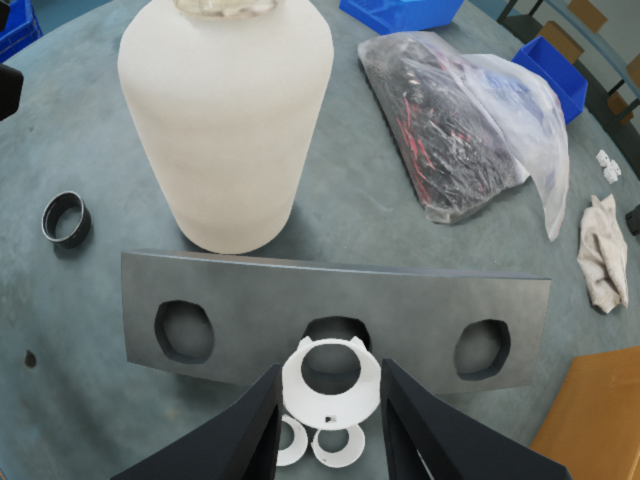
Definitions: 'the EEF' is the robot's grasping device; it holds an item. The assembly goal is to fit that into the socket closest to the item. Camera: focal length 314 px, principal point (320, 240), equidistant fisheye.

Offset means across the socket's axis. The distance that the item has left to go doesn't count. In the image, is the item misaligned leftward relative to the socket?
Yes
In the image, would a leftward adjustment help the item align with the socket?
No
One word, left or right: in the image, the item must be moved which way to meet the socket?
right
